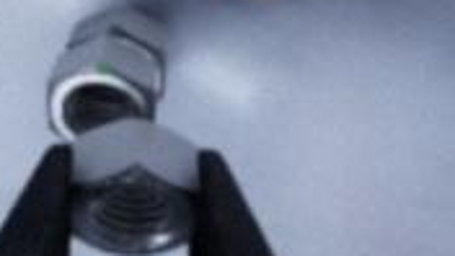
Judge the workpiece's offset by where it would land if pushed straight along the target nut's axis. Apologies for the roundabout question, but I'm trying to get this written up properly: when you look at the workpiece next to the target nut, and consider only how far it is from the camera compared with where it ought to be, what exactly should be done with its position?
Move it farther from the camera
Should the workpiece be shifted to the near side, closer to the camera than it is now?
No
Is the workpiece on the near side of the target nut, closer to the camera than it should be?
Yes
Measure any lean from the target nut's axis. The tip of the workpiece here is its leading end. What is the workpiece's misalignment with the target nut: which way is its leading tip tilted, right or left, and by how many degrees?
Left, 6 degrees
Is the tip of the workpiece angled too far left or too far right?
Too far left
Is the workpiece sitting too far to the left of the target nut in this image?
No
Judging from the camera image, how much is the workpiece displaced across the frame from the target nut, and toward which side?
8.6 mm toward the right
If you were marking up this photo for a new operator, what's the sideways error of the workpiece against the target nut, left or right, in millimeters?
Right, 8.6 mm
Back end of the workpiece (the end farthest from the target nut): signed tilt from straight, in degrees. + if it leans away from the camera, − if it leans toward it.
6°
